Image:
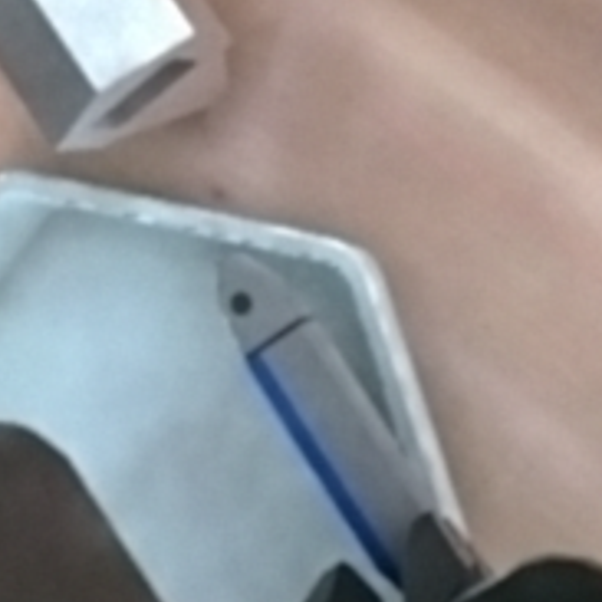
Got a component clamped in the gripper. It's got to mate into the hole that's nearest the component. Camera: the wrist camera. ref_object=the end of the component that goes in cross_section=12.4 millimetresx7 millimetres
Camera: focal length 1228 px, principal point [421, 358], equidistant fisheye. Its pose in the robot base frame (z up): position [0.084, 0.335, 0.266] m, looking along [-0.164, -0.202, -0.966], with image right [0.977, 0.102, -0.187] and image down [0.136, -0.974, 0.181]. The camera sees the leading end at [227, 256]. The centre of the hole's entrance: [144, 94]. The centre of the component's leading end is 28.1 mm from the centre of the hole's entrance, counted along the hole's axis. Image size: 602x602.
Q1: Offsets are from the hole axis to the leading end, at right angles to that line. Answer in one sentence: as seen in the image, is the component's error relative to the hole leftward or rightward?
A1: Its error is leftward.

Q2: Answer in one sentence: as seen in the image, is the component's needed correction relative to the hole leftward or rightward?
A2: Its needed correction is rightward.

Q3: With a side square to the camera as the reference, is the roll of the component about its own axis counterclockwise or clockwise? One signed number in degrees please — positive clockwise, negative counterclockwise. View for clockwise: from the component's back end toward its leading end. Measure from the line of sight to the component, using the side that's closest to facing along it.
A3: -18.5

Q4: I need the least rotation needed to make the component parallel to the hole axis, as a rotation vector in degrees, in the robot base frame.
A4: [4, 3, 1]

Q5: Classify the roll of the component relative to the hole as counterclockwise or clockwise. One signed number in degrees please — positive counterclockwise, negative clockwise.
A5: -1.5

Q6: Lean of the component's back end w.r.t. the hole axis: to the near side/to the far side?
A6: Near side

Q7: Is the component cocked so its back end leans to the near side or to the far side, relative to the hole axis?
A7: Near side

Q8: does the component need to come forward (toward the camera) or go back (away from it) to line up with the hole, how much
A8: forward, 4.9 mm

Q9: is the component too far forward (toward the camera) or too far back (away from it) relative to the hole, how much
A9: too far back, 4.9 mm

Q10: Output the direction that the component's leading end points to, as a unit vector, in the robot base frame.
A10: [-0.65, 0.76, -0.09]

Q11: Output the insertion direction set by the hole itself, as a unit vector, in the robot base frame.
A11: [-0.66, 0.75, 0.00]
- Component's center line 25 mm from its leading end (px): [311, 390]
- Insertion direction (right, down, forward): [-0.57, -0.82, -0.04]
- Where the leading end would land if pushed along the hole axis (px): [129, 114]
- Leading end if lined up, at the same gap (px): [245, 240]
